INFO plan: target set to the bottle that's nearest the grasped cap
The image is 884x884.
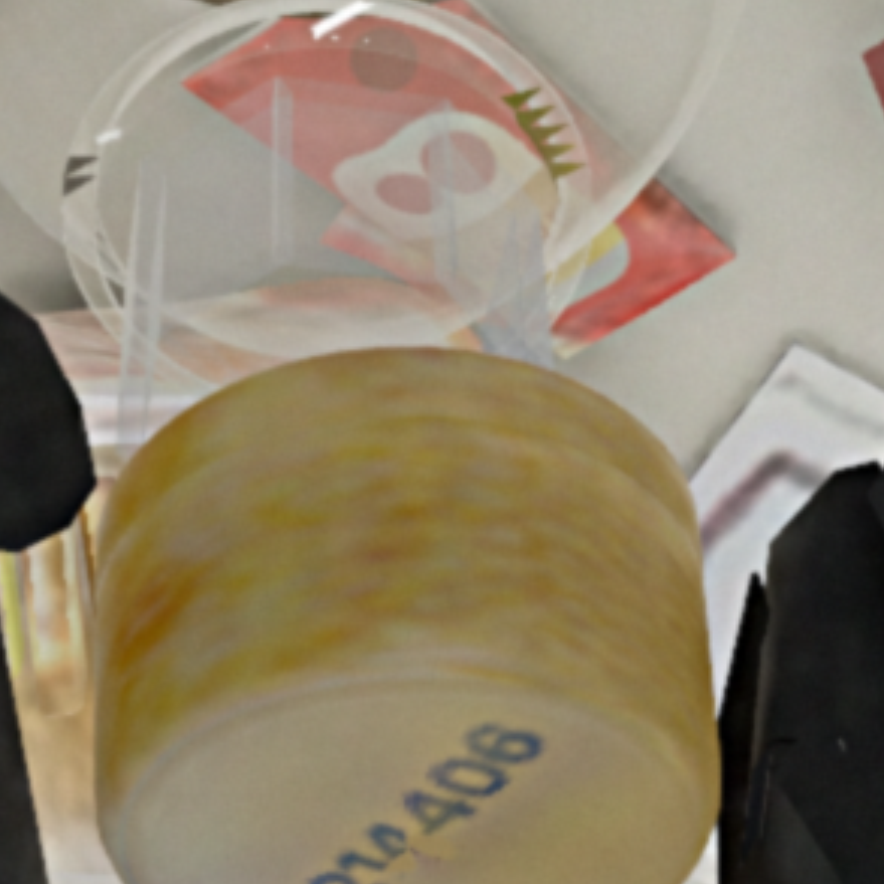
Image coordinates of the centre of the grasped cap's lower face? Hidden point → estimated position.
(397, 548)

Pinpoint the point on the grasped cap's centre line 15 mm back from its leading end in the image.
(408, 807)

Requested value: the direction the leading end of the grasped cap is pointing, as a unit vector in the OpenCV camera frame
[-0.03, -0.85, 0.52]

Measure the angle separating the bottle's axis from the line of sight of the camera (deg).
43.0°

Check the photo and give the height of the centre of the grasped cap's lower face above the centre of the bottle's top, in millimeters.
14 mm

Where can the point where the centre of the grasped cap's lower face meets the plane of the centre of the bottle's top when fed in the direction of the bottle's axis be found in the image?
(392, 347)

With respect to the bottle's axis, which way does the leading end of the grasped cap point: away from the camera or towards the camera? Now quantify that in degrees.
Towards, 5.4°

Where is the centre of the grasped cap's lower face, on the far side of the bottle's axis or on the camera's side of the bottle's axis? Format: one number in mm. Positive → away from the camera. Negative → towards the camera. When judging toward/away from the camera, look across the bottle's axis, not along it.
-5

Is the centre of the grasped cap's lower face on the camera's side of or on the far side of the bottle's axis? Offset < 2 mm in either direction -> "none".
Camera's side
